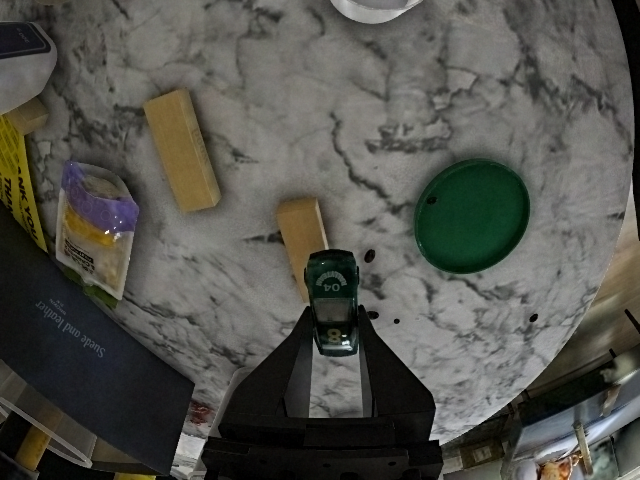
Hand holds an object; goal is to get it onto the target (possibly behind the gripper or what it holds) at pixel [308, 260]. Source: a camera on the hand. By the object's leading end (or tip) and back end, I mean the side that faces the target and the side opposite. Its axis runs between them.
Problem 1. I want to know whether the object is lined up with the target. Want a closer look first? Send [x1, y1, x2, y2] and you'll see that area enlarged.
[240, 160, 460, 380]
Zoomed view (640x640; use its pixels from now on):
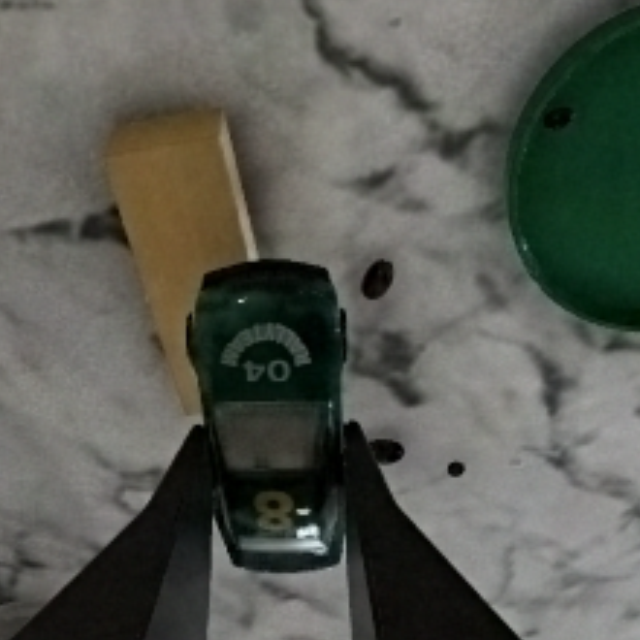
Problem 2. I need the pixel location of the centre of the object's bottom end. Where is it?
[274, 395]
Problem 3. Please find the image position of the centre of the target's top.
[200, 291]
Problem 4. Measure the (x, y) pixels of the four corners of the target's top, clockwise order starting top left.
[98, 155], [220, 133], [285, 405], [184, 418]
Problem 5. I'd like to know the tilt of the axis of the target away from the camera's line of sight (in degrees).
36 deg
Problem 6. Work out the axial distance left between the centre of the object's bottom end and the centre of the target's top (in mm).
36 mm
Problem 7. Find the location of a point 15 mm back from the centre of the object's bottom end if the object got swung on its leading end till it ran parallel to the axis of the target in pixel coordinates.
[274, 451]
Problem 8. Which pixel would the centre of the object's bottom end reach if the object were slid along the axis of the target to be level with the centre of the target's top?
[274, 285]
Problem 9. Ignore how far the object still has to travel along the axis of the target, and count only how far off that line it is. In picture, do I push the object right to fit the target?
No
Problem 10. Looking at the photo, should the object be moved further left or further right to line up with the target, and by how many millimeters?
Further left, 17 mm
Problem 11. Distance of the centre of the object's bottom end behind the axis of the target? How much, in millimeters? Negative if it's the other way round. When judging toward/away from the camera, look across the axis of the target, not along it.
-3
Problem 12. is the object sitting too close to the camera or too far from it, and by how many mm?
too close to the camera, 3 mm
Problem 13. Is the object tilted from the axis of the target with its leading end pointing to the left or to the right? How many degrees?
Right, 1 deg
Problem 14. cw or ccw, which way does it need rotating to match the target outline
ccw
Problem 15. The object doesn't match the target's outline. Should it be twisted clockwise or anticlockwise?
anticlockwise
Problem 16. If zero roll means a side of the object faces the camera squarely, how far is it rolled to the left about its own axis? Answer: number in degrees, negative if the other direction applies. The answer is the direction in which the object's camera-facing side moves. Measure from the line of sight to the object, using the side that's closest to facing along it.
5
